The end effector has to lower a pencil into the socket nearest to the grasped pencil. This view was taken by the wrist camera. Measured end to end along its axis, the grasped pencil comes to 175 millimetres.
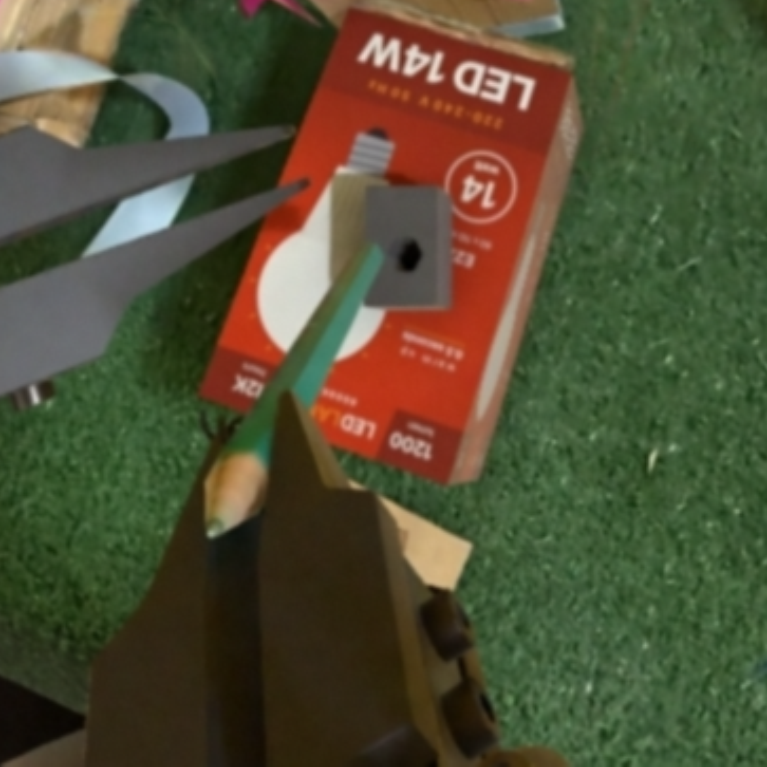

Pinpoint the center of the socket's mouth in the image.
[404, 254]
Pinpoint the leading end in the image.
[367, 257]
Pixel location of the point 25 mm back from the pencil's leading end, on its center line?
[357, 274]
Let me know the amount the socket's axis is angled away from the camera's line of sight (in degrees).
11
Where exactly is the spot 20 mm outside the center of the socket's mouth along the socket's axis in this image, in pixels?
[389, 248]
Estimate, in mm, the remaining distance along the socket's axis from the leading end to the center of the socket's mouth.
Can't tell exactly when looking along the axis: probably 11 to 46 mm. A side view would help.
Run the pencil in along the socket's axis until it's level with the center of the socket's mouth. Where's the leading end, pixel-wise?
[393, 266]
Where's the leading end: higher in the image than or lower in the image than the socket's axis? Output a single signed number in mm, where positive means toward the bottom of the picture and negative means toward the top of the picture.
2.9
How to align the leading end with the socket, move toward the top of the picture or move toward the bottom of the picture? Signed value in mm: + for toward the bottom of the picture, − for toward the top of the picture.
-2.9
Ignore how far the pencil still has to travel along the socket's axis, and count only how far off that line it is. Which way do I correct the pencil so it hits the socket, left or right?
right
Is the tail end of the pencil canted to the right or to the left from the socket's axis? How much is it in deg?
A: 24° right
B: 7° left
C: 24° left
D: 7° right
D
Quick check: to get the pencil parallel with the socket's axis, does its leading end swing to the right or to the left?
Right
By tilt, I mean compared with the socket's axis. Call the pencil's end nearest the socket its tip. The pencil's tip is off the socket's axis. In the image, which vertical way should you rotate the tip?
Down
